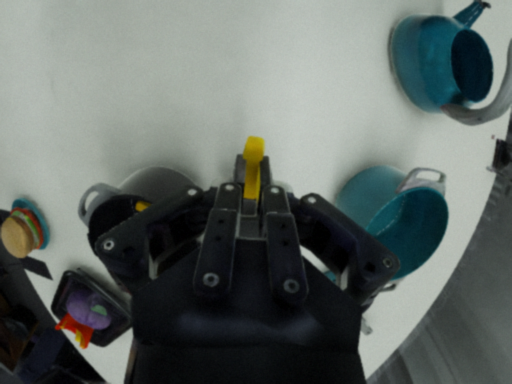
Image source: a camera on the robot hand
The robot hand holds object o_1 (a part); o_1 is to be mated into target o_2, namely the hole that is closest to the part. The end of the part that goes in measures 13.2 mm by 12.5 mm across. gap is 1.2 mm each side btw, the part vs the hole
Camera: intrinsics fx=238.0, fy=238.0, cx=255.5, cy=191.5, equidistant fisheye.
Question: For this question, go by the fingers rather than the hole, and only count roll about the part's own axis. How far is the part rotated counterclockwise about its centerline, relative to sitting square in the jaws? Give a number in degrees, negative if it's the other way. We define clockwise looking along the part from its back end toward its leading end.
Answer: -8
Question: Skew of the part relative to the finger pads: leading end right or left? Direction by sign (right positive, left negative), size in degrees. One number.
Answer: 0
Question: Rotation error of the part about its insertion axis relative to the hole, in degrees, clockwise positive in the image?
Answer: +9
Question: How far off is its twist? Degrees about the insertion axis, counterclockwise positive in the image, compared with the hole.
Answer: -9
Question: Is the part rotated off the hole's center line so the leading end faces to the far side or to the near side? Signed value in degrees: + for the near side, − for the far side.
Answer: -2
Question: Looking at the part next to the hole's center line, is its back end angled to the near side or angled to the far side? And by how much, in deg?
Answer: near side, 2°
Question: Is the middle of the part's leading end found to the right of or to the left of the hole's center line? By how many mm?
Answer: right, 1.8 mm
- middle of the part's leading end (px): (249, 194)
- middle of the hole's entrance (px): (246, 207)
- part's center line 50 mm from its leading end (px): (254, 145)
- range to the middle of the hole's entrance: 19.8 cm
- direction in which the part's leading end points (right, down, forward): [-0.08, 0.62, 0.78]
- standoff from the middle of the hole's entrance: 16.9 mm
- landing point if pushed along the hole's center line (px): (248, 207)
